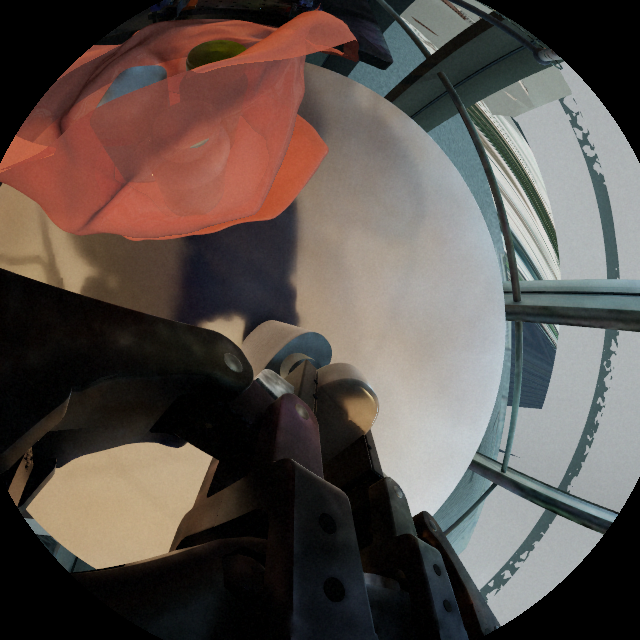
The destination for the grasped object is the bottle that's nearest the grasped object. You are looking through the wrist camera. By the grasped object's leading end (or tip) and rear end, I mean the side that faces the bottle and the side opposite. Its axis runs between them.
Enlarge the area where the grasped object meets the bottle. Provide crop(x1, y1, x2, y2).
crop(230, 340, 400, 510)
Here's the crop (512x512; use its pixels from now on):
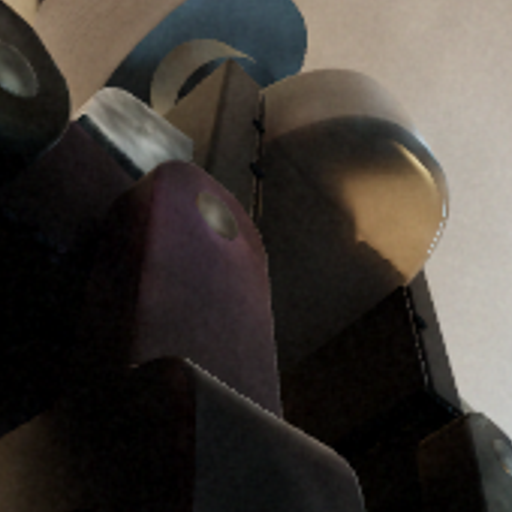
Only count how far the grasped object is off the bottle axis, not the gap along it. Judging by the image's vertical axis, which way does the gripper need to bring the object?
Up
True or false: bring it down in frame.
False
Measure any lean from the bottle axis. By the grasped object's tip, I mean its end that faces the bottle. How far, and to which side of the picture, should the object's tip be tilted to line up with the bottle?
22° to the left
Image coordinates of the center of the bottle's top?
(229, 112)
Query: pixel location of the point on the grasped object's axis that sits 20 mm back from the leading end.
(276, 269)
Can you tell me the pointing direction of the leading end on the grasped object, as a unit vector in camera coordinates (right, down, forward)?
[-0.03, -0.09, 1.00]
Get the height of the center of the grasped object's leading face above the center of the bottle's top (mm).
14 mm
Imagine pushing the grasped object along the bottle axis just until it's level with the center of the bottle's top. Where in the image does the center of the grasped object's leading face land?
(236, 166)
